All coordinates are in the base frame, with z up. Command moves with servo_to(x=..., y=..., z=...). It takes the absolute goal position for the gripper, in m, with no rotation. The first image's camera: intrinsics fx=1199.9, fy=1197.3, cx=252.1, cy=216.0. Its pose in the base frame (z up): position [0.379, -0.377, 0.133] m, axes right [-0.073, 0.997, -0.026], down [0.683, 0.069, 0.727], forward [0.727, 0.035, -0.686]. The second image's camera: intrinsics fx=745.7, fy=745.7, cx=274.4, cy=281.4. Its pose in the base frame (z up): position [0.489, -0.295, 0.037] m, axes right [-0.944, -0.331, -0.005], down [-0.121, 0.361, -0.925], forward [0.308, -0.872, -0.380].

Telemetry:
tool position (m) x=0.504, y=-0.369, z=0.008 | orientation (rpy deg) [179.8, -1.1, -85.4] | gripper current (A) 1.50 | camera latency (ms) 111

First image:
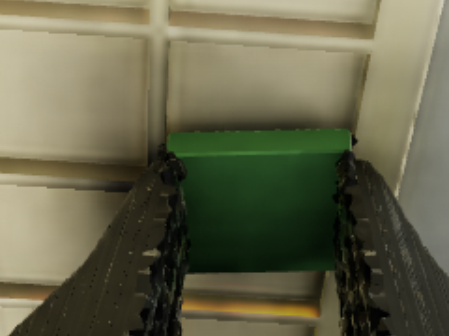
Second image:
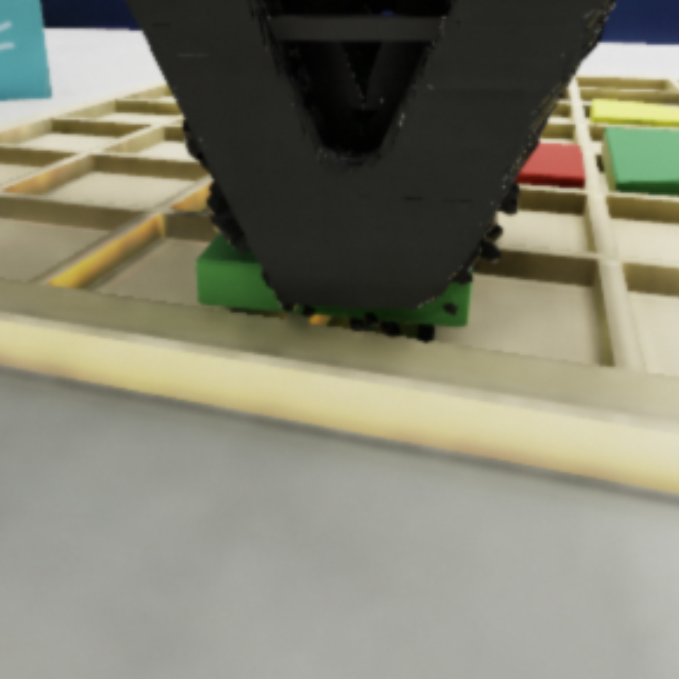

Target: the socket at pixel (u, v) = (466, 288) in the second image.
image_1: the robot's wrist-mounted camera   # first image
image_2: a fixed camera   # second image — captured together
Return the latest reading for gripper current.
1.50 A
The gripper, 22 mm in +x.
servo_to(x=0.526, y=-0.369, z=0.008)
